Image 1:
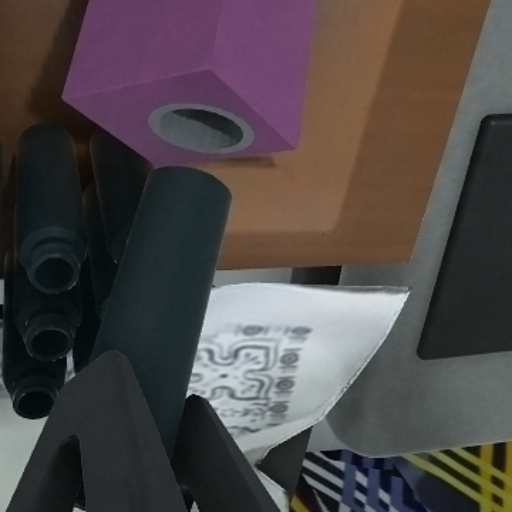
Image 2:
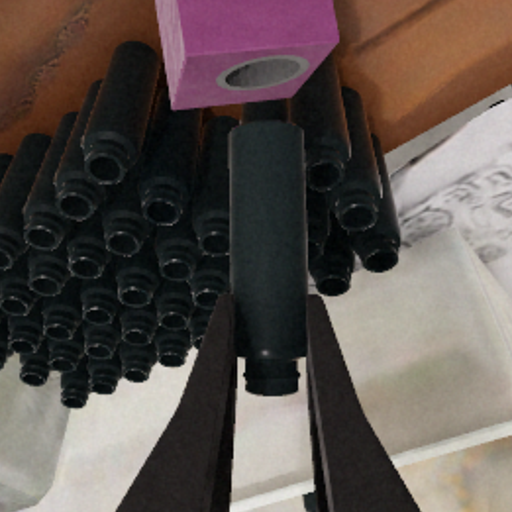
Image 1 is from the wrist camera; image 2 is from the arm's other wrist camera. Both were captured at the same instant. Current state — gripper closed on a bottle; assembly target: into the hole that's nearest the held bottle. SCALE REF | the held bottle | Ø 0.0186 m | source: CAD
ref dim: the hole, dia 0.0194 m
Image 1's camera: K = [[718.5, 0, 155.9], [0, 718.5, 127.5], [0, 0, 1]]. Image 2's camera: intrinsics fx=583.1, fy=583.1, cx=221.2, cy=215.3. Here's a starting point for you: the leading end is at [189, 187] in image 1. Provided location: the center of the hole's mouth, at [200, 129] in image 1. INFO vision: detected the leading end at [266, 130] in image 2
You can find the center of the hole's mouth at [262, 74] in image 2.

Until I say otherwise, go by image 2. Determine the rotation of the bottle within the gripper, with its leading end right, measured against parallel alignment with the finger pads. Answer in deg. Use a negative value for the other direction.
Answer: -1
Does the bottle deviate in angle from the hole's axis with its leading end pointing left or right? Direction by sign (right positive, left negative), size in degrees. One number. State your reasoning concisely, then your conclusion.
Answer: Leading end at [266, 130]
50 mm back along its center line: [270, 332]
If it were straight, that would be at [300, 329]
The difference has a component of 29.2 px left
At about 4.16 px/mm, that's 29.2 / 4.16 = 7.0 mm
Its back end leans asin(7.0 / 50) = 8° that way, so its leading end points right
Answer: 8
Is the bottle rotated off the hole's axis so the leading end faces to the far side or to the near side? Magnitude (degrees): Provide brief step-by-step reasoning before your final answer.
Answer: If it were straight, the bottle would be seen about 77° from end-on
It's seen about 73° from end-on
Its back end leans 77 - 73 = 4° to the near side, so its leading end points to the far side
Answer: far side, 4°
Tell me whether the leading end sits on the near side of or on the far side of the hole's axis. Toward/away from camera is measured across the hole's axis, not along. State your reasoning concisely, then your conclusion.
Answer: Image 2: leading end at [266, 130], hole at [262, 74]
Image 1: leading end at [189, 187], hole at [200, 129]
Let g be the gap along the axis, d the offset away from image 2's camera, and s the offset to the right in image 2
s ≈ -1.5 mm
In image 2 it looks 13.7 mm out along the axis: 0.95 g + 0.32 d = 13.7
In image 1 it looks 0.0 mm across the axis (right is positive): -0.58 d + 0.81 s = 0.0
Solving: g = 15.1 mm, d = -2.1 mm
Answer: near side
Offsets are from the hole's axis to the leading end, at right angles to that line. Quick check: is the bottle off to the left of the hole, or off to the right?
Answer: It's off to the left.
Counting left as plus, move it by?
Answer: -1.5 mm
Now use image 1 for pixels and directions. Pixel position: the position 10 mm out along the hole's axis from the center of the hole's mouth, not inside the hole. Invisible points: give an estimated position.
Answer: [193, 169]
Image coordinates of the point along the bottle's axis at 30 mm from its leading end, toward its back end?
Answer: [153, 320]
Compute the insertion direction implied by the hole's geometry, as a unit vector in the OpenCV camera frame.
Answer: [0.19, -0.88, 0.43]
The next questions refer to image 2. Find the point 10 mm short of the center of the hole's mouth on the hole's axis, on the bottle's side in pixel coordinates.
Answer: [269, 111]
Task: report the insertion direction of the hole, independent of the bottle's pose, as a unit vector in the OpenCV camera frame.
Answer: [-0.16, -0.98, 0.10]
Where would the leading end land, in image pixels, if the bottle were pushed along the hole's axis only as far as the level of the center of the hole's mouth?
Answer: [256, 72]
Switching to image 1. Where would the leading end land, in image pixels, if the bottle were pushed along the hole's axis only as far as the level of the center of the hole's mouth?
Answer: [201, 124]
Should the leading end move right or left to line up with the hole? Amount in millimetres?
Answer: 0.0 mm
